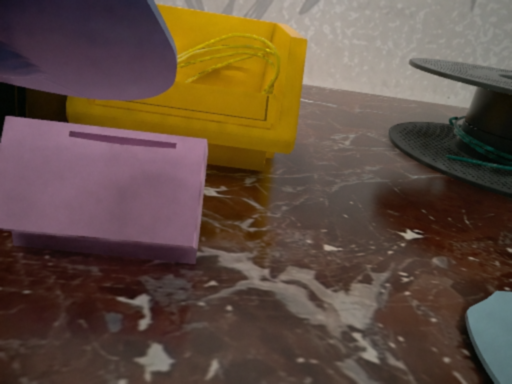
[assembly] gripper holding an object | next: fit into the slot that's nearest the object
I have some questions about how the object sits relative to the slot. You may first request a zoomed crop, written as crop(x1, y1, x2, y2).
crop(0, 0, 230, 230)
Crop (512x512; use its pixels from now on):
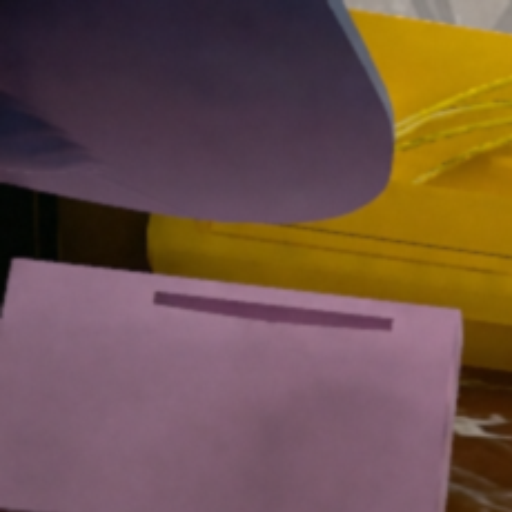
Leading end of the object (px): (199, 215)
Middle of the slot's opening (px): (274, 313)
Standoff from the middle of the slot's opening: 29.8 mm
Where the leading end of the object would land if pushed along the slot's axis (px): (258, 286)

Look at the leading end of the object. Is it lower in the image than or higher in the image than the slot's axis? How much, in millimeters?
4.3 mm higher

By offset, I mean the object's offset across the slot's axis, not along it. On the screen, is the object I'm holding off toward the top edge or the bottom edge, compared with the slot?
top

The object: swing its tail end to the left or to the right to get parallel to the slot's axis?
Right

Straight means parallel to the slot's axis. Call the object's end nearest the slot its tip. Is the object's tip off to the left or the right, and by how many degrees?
The right, 2°

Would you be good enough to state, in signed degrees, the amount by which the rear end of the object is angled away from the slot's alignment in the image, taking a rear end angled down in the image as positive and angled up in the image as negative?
+12°

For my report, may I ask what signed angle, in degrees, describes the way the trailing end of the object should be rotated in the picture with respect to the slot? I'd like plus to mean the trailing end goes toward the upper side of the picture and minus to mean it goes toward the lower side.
+12°
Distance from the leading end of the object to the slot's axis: 5.0 mm
